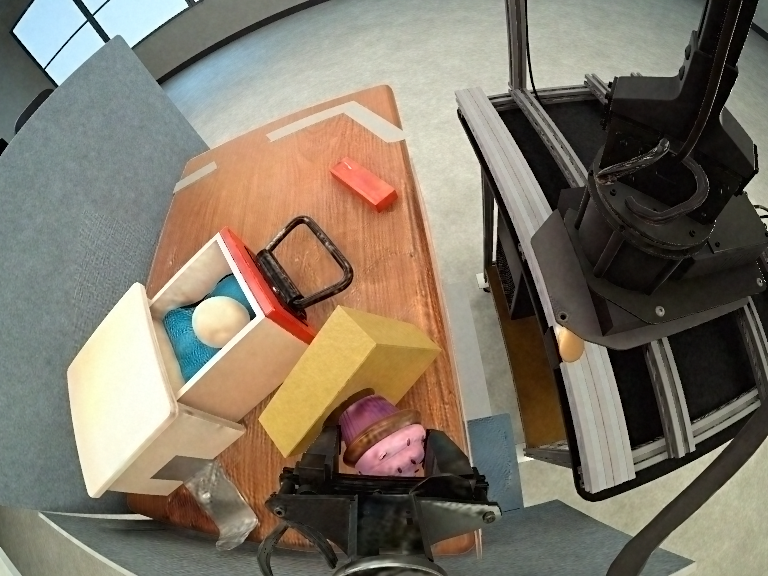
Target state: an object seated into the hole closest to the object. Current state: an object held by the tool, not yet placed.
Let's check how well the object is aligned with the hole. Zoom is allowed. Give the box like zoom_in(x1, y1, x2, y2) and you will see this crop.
zoom_in(270, 340, 460, 530)
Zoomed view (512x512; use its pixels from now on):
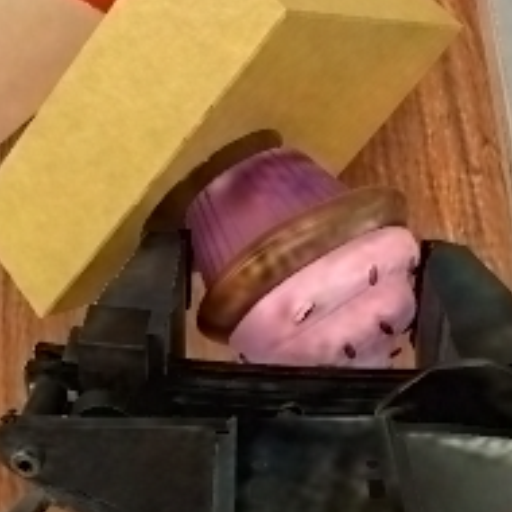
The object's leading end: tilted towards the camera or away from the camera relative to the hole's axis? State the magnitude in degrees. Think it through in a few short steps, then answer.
If it were straight, the object would be seen about 73° from end-on
It's seen about 70° from end-on
Its back end leans 73 - 70 = 3° towards the camera, so its leading end points away from the camera
Answer: away, 3 deg
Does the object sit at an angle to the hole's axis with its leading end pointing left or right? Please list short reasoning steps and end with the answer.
Leading end at [242, 186]
30 mm back along its center line: [317, 294]
If it were straight, that would be at [332, 284]
The difference has a component of 18.4 px left
At about 4.67 px/mm, that's 18.4 / 4.67 = 3.9 mm
Its back end leans asin(3.9 / 30) = 7° that way, so its leading end points right
Answer: right
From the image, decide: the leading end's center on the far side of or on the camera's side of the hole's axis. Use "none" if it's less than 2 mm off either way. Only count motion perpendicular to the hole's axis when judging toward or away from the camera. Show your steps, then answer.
Leading end at [242, 186], hole at [213, 192]
Gap along the axis ≈ 2.3 mm
Pushed straight in, it lands at [236, 179]
Its miss has a component of 5.4 px away from the camera
Scale that way ≈ 1.38 px/mm
Offset = 5.4 / 1.38 = 3.9 mm
Answer: far side
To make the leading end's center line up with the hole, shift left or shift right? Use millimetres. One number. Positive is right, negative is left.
-5.8
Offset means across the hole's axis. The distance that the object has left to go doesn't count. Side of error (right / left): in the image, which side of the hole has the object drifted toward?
Right
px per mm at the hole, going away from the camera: 1.4
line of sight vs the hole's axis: 72 deg
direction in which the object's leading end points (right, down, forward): [-0.55, -0.62, 0.57]
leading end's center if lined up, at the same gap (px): [219, 199]
